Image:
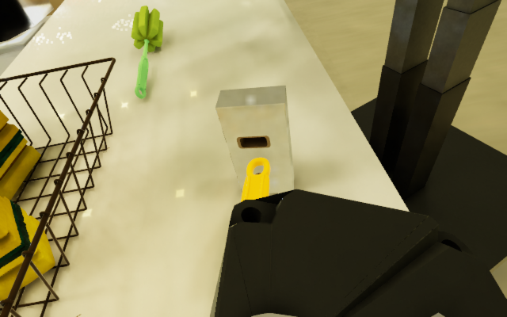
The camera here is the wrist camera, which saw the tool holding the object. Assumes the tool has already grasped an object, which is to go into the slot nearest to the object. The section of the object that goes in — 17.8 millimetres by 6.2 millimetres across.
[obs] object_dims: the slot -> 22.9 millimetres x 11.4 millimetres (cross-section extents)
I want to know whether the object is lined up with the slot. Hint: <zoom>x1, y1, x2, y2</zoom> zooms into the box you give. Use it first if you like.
<zoom>200, 100, 310, 210</zoom>
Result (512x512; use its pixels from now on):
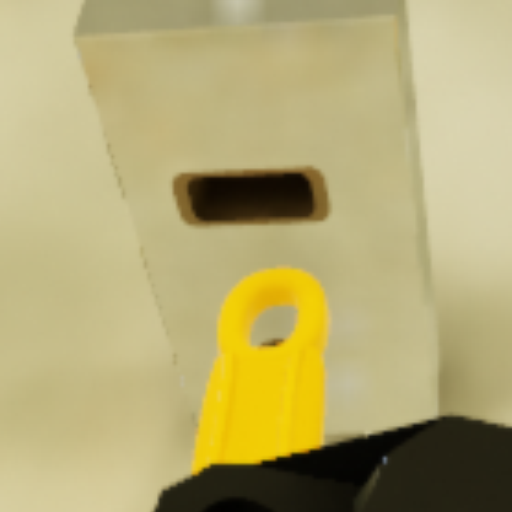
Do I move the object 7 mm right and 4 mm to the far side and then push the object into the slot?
Not yet. That move goes the wrong way. Swing the object's rear end 6.5° to the far side, pivoting on its leading end. Twist it 3.6° clockwise, as seen from its rear end. Move the object 7 mm left and 4 mm to the far side. Then slide it straight in.
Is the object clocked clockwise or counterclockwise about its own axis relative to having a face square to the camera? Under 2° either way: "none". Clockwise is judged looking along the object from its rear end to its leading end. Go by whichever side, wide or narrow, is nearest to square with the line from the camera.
counterclockwise
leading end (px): (279, 277)
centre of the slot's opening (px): (251, 197)
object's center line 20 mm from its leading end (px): (269, 361)
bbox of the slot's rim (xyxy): [187, 173, 315, 221]
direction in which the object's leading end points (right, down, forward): [0.10, -0.66, 0.75]
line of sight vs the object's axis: 41.8°
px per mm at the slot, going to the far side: 3.9
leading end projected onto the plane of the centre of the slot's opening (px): (290, 185)
